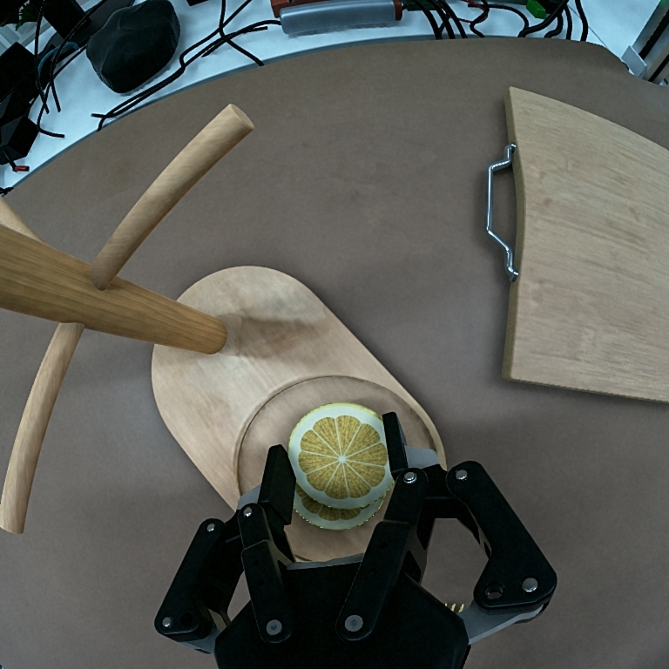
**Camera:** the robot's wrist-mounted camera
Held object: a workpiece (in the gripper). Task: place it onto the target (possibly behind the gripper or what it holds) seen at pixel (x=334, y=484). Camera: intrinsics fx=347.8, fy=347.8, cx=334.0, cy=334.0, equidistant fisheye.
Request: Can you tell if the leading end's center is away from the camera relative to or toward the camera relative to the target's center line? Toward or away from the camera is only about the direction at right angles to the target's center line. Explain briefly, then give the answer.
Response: Leading end at (343, 456), target at (334, 484)
Gap along the axis ≈ 13.1 mm
Pushed straight on, it lands at (345, 451)
Its miss has a component of 34.8 px toward the camera
Scale that way ≈ 1.7 px/mm
Offset = 34.8 / 1.7 = 20.5 mm
Final answer: Toward
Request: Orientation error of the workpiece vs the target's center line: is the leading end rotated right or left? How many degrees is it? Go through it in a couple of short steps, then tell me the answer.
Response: Leading end at (343, 456)
10 mm back along its center line: (339, 462)
If it were straight, that would be at (341, 461)
The difference has a component of 1.0 px left
At about 2.05 px/mm, that's 1.0 / 2.05 = 0.5 mm
Its back end leans asin(0.5 / 10) = 3° that way, so its leading end points right
Final answer: Right, 3°
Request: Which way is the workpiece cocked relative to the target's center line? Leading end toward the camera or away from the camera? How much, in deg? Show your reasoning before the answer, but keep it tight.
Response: Leading end at (343, 456)
10 mm back along its center line: (339, 462)
If it were straight, that would be at (341, 461)
The difference has a component of 2.5 px away from the camera
At about 1.95 px/mm, that's 2.5 / 1.95 = 1.3 mm
Its back end leans asin(1.3 / 10) = 7° that way, so its leading end points toward the camera
Final answer: Toward, 7°
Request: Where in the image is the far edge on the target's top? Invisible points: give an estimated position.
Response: (318, 527)
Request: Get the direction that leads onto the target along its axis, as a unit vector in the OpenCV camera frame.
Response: [0.11, 0.13, 0.99]
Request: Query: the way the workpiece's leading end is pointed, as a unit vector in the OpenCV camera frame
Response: [0.20, 0.02, 0.98]
